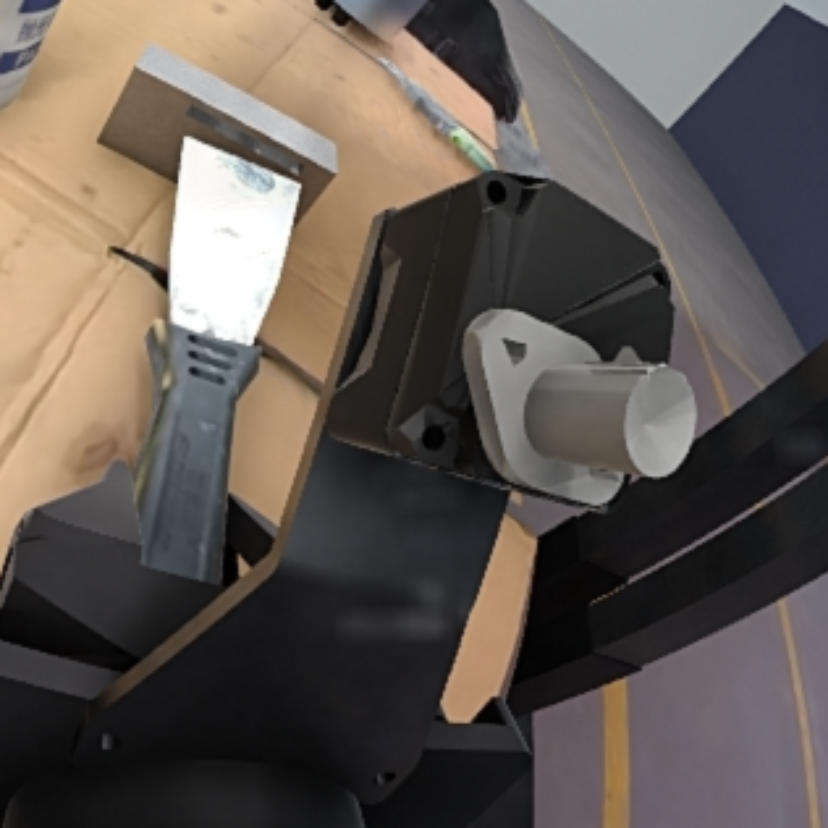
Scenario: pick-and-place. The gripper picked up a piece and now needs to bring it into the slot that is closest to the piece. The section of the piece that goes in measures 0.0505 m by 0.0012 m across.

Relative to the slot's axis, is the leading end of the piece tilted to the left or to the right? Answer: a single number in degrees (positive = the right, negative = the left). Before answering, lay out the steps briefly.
Leading end at (243, 160)
50 mm back along its center line: (226, 244)
If it were straight, that would be at (230, 234)
The difference has a component of 2.0 px to the left
At about 2.93 px/mm, that's 2.0 / 2.93 = 0.7 mm
Its tail end leans asin(0.7 / 50) = 1° that way, so its leading end points to the right
=> 1
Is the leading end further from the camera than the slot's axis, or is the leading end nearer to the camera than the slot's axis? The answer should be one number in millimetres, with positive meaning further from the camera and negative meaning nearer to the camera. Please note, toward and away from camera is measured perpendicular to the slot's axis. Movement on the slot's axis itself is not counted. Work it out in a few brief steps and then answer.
Leading end at (243, 160), slot at (246, 140)
Gap along the axis ≈ 17.8 mm
Pushed straight in, it lands at (247, 139)
Its miss has a component of 1.2 px nearer to the camera
Scale that way ≈ 2.07 px/mm
Offset = 1.2 / 2.07 = 0.6 mm
=> -0.6
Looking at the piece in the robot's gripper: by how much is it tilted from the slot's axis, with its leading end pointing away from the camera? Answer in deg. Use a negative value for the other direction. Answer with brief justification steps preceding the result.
Leading end at (243, 160)
50 mm back along its center line: (226, 244)
If it were straight, that would be at (230, 234)
The difference has a component of 10.5 px further from the camera
At about 2.32 px/mm, that's 10.5 / 2.32 = 4.5 mm
Its tail end leans asin(4.5 / 50) = 5° that way, so its leading end points nearer to the camera
=> -5
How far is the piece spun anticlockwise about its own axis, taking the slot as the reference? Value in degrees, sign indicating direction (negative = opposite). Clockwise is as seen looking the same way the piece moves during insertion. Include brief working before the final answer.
Across its leading end, its midline runs from (184, 136) to (300, 184)
Matched to the slot, that would run from (187, 131) to (297, 188)
So it's rolled about 6° anticlockwise
=> 6
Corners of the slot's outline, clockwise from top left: (191, 104), (305, 166), (298, 175), (185, 114)
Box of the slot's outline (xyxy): [185, 104, 305, 175]
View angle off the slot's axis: 29°
